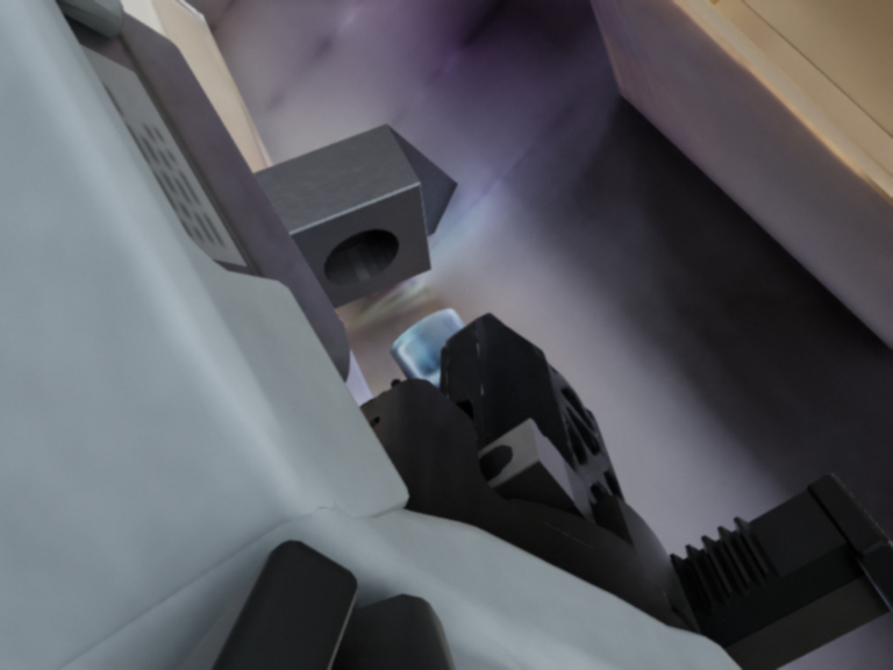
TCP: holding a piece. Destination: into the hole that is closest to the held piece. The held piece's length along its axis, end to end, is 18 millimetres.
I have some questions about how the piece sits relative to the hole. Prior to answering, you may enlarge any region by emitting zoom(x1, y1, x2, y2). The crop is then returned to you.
zoom(270, 150, 510, 390)
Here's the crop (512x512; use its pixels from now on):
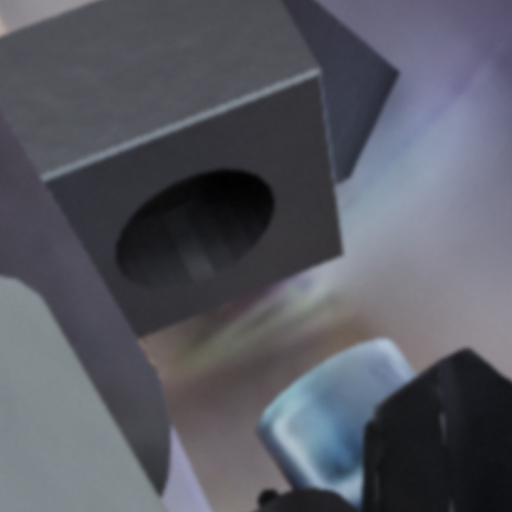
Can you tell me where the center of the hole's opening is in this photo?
[195, 230]
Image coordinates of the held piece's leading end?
[324, 389]
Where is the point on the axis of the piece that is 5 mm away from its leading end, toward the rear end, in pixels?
[350, 427]
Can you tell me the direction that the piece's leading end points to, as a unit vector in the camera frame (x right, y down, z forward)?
[-0.56, -0.78, 0.28]
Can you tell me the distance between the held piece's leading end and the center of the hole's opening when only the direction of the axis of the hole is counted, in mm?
26
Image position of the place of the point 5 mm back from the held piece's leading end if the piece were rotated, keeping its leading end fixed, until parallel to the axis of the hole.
[343, 427]
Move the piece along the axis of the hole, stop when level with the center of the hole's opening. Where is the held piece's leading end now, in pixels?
[233, 210]
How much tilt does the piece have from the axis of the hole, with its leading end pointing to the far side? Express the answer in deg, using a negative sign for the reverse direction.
-12
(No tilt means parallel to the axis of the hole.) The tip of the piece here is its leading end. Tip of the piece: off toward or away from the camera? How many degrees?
Toward, 12°
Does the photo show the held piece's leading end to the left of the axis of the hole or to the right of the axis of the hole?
right
